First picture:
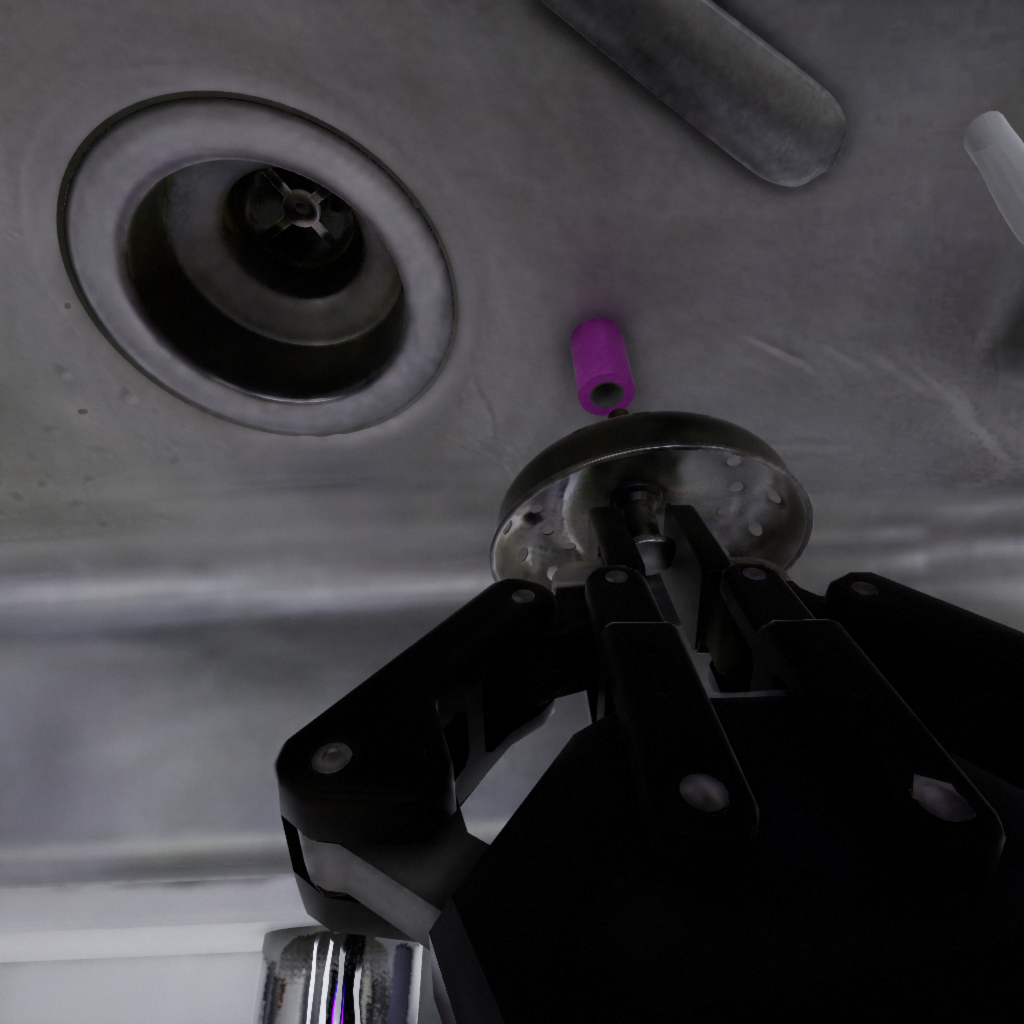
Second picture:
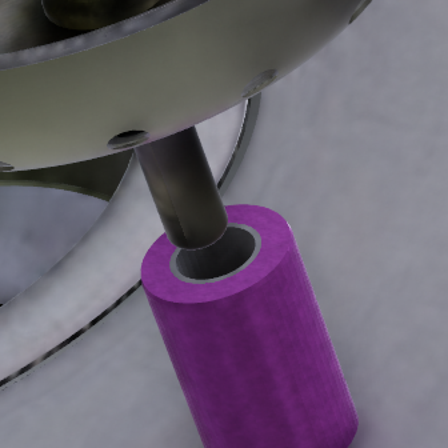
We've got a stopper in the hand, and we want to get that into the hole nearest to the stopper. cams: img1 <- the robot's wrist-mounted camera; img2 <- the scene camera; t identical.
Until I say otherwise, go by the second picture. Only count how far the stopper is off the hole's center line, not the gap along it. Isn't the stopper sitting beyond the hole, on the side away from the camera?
No

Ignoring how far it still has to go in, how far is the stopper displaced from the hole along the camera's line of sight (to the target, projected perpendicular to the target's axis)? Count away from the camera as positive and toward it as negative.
-4.1 mm

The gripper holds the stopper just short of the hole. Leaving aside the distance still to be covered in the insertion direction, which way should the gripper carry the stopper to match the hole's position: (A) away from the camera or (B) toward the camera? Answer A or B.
A
